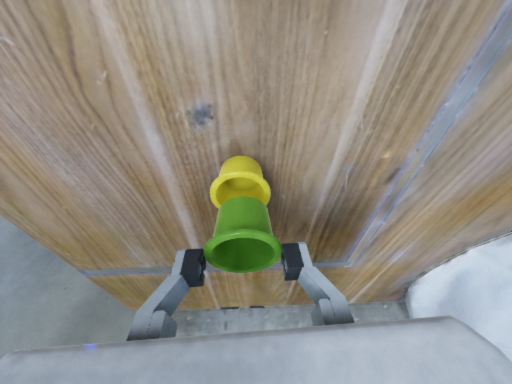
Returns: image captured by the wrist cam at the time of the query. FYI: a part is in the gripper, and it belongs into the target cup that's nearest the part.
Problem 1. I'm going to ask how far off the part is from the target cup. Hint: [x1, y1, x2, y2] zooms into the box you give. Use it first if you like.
[180, 120, 340, 280]
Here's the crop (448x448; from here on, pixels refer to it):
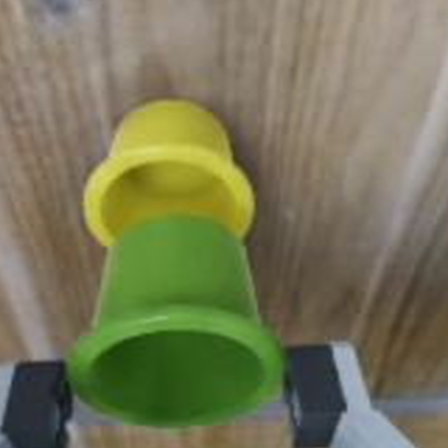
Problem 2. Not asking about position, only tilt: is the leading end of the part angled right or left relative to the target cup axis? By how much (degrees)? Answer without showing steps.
Left, 1°
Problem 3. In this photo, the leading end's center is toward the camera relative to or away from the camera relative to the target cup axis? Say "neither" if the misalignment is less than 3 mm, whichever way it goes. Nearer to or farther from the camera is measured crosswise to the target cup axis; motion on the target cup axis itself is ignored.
Toward
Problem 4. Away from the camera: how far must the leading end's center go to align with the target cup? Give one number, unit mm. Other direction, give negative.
5.7
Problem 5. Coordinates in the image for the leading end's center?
(177, 262)
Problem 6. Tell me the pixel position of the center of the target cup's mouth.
(169, 215)
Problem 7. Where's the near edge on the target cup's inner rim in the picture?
(170, 161)
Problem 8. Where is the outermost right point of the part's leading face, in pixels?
(246, 262)
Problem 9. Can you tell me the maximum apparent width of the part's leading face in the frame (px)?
139 px
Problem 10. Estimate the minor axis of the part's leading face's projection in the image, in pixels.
92 px
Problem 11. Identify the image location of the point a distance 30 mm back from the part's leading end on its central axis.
(177, 356)
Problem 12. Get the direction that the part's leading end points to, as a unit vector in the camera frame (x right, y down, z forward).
[-0.05, -0.68, 0.73]
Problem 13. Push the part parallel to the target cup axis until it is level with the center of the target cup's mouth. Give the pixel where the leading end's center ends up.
(178, 202)
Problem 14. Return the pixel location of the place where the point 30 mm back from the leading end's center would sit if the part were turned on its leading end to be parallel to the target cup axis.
(175, 357)
